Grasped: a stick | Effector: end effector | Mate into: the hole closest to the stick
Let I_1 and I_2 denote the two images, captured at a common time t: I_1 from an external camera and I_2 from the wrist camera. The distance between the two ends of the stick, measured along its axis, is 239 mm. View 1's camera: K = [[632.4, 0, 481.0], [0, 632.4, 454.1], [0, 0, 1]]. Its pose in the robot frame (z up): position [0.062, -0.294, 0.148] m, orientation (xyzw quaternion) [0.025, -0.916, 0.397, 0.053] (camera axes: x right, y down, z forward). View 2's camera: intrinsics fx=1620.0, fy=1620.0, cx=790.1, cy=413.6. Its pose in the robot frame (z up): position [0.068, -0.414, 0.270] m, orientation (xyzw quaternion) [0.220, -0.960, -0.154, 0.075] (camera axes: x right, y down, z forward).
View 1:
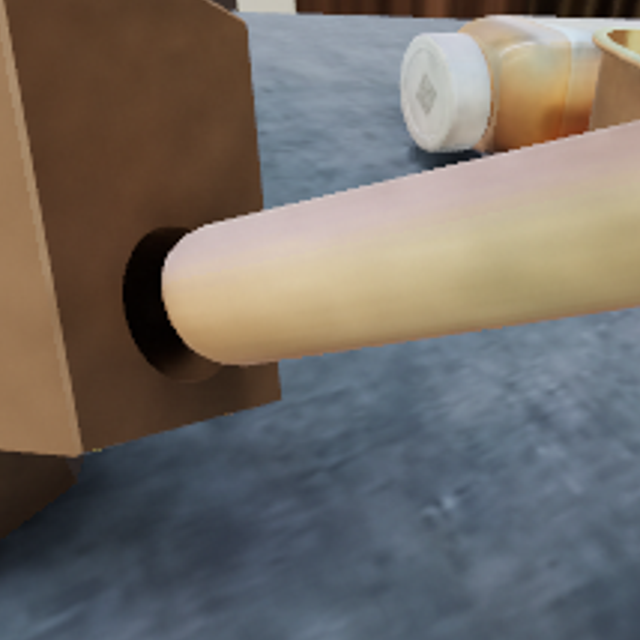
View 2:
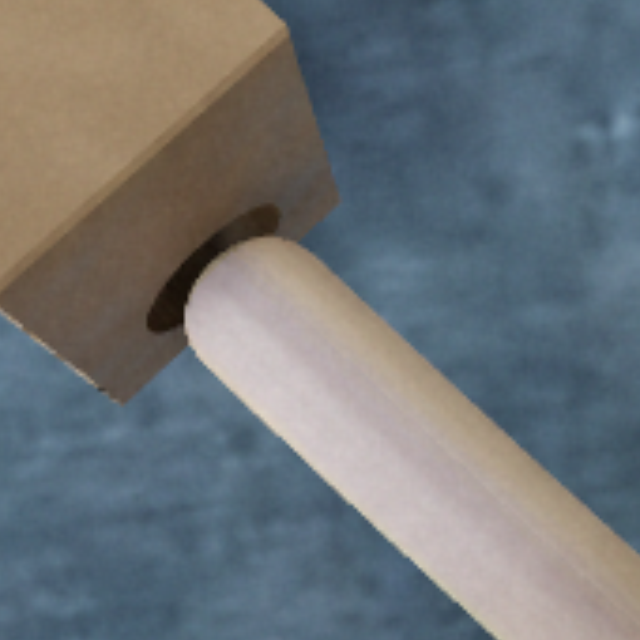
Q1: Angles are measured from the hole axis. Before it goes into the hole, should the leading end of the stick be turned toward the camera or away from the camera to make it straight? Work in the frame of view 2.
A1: toward

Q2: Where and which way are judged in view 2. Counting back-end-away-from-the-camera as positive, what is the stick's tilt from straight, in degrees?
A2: -8.1 degrees

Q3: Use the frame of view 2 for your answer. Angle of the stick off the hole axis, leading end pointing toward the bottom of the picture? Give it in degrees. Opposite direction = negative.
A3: 1.0

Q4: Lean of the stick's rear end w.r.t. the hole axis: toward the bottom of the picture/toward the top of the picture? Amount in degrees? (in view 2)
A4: up, 1.0 deg

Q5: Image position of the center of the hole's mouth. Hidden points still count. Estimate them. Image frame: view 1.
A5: (188, 306)

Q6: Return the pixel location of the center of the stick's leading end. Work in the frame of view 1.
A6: (197, 303)

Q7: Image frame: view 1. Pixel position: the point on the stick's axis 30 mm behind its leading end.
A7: (443, 257)

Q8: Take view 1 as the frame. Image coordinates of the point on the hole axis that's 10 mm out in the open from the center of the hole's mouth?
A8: (262, 305)

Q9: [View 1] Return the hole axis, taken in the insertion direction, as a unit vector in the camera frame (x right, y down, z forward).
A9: [-0.95, -0.07, 0.30]

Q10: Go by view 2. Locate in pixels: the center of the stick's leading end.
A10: (225, 277)

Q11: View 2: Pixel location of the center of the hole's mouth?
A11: (215, 269)

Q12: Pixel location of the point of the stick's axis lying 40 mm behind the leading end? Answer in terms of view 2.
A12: (517, 538)

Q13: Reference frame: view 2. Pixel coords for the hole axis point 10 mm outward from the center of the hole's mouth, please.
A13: (288, 337)

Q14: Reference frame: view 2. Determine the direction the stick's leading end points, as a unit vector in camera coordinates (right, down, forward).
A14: [-0.75, -0.65, 0.12]

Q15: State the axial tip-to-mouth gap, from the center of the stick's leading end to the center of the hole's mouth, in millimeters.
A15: 1.3 mm

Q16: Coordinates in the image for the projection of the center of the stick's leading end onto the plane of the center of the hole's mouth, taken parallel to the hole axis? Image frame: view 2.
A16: (215, 268)

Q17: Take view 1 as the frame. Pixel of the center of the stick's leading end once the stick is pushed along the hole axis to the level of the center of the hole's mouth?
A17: (188, 303)

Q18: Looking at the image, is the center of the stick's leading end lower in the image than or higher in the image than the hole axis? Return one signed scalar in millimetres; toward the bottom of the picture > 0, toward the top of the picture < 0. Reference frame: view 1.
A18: -0.3
